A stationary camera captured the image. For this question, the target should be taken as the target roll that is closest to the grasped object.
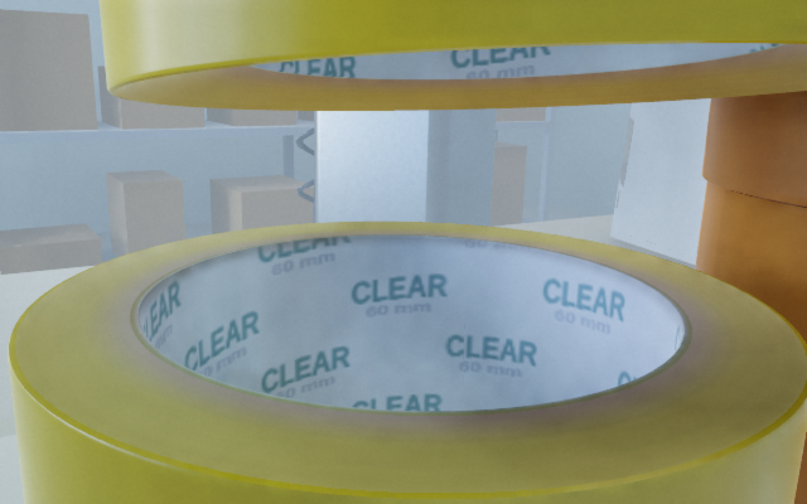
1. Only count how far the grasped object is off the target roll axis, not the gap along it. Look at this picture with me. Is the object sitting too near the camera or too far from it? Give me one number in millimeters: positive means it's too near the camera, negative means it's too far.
-7.4 mm
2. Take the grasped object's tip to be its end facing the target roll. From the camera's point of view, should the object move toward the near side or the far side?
Toward the near side.
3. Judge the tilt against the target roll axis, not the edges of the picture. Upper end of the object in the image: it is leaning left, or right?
left
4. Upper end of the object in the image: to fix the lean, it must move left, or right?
right
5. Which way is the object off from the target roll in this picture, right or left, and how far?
Right, 13.6 mm
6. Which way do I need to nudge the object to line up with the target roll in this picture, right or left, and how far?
Left, 13.6 mm
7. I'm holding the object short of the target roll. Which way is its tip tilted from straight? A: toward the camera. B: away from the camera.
A
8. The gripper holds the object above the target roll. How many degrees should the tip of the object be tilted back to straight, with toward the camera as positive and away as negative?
-5°
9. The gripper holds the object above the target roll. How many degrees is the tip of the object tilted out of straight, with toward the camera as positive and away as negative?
+5°
